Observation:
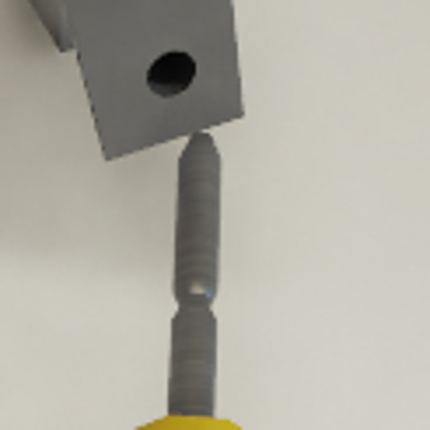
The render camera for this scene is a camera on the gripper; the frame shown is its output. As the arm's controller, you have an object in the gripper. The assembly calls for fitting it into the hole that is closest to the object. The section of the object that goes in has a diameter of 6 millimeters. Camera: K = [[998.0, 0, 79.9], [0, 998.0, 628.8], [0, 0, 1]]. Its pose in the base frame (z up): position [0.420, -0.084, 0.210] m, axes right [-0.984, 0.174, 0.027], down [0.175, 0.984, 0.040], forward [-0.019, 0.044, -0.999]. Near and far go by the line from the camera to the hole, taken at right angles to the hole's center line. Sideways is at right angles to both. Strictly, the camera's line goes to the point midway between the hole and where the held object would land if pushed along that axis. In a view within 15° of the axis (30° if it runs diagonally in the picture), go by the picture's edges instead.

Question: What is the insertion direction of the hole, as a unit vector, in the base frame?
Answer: [0.00, -0.89, -0.45]
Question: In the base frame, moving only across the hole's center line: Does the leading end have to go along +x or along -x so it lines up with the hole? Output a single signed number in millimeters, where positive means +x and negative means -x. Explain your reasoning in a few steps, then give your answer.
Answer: Move right ≈ -1.2 mm, along [-0.96, -0.13, 0.26]
Move farther from the camera ≈ -2.1 mm, along [-0.29, 0.43, -0.85]
x: -1.2 × -0.96 + -2.1 × -0.29 = 1.8 mm
Answer: 1.8
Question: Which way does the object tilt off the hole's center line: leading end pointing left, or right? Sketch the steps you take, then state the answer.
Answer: Leading end at (200, 139)
30 mm back along its center line: (194, 327)
If it were straight, that would be at (253, 306)
The difference has a component of 62.8 px left
At about 8.14 px/mm, that's 62.8 / 8.14 = 7.7 mm
Its back end leans asin(7.7 / 30) = 15° that way, so its leading end points right
Answer: right
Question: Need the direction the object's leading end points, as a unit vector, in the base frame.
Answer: [-0.24, -0.91, -0.34]
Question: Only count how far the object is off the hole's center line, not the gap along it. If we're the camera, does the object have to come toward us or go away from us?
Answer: toward us
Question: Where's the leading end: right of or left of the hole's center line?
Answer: right
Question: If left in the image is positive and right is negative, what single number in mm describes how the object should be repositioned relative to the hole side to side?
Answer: +1.2 mm
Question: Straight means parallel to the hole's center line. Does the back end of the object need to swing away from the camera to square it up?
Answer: No
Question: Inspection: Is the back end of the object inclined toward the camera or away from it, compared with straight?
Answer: The back end is inclined 2° away from the camera.
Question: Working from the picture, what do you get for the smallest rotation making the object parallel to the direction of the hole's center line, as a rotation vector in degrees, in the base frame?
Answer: [6, -6, 12]
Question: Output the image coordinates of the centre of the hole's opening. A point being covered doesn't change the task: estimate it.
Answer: (171, 74)
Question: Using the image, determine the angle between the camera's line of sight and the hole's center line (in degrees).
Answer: 39°
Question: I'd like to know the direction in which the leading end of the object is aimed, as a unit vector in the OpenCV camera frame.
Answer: [0.07, -0.95, 0.30]
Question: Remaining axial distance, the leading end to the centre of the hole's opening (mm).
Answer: 11.5 mm
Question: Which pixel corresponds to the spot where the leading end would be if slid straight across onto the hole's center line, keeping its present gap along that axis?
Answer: (188, 131)
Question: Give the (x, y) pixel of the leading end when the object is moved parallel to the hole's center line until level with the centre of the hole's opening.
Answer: (183, 82)
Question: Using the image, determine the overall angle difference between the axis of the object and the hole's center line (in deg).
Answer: 15°
